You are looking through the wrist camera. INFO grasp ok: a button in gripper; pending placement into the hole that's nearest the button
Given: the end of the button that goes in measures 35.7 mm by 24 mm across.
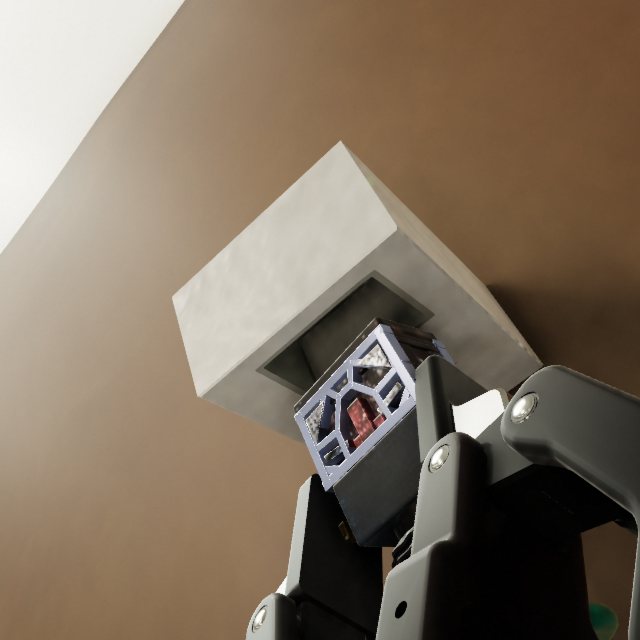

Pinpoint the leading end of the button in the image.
[361, 369]
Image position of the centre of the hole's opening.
[346, 341]
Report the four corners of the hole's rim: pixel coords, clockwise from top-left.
[262, 367], [374, 273], [427, 317], [322, 400]
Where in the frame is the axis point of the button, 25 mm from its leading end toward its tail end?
[406, 448]
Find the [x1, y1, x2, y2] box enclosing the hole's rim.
[262, 273, 427, 400]
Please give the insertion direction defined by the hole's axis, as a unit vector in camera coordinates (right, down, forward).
[-0.31, -0.67, 0.67]
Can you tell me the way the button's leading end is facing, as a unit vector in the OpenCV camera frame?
[-0.38, -0.69, 0.61]
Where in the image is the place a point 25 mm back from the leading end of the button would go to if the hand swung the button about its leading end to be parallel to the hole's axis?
[399, 447]
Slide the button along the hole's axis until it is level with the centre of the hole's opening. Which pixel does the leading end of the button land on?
[356, 358]
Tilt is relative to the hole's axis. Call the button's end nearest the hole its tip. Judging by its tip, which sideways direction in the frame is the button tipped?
Left
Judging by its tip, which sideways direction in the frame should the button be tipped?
Right
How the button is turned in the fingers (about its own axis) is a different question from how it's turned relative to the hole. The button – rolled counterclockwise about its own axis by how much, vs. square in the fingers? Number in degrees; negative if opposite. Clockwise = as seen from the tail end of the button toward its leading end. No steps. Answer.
-1
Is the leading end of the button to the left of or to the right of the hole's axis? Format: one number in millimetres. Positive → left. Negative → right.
0
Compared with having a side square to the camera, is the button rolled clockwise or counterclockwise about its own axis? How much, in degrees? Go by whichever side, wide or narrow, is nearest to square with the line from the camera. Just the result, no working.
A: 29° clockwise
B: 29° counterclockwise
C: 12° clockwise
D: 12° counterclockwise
B
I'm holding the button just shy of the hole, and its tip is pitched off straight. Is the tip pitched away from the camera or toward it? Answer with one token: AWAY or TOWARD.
TOWARD
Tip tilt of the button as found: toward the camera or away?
As found, the tip is tilted 4° toward the camera.
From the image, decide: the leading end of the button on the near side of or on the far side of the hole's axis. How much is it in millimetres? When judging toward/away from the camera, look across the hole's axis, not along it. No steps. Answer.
far side, 8 mm
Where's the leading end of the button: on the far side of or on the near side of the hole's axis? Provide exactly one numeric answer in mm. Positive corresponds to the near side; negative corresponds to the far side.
-8
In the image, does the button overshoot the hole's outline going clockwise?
No.
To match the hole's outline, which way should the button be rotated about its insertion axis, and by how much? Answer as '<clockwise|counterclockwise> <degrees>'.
clockwise 11
